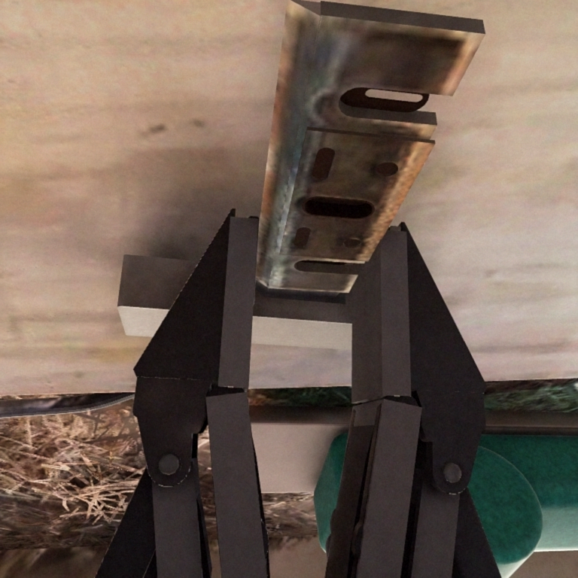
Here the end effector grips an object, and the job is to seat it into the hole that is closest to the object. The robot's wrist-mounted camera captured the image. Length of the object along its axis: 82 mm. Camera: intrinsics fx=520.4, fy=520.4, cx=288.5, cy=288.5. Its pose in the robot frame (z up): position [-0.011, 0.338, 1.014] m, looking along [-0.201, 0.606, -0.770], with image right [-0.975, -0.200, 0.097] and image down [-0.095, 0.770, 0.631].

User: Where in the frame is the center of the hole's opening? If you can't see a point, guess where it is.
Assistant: (297, 290)
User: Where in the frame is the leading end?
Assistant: (300, 285)
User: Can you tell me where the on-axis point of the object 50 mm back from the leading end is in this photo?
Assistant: (339, 170)
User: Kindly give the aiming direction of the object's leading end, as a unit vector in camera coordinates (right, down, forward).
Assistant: [-0.12, 0.42, 0.90]
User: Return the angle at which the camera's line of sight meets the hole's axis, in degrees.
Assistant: 22°
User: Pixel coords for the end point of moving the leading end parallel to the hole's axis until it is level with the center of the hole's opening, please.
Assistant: (295, 291)
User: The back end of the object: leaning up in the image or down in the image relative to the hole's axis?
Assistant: up
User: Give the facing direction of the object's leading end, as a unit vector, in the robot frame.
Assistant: [-0.10, 0.89, -0.44]
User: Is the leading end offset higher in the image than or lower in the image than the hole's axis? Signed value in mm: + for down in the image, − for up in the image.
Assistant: 0
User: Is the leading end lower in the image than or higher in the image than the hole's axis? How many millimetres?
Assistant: 0 mm
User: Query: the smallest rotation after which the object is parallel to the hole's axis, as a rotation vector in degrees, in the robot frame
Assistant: [-7, -3, -5]
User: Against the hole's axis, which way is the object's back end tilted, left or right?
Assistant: left
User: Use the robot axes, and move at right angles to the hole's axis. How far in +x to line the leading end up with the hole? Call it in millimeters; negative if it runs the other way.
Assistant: 0
